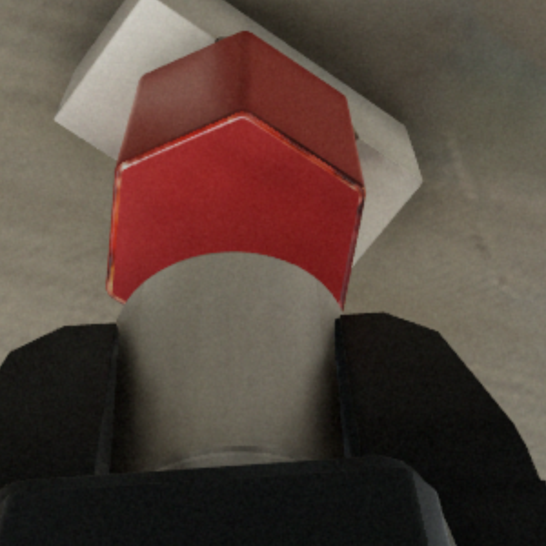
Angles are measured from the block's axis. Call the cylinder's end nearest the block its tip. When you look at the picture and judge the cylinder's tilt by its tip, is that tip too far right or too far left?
The tip is too far left.

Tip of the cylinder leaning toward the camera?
Yes

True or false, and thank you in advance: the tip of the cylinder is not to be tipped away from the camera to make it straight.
False

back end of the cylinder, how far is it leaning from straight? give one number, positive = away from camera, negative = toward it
+12°

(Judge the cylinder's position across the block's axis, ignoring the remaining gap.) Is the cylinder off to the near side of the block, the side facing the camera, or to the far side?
near

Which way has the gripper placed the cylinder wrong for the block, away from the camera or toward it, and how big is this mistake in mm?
Toward the camera, 2.9 mm.

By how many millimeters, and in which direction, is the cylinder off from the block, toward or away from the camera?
2.9 mm toward the camera
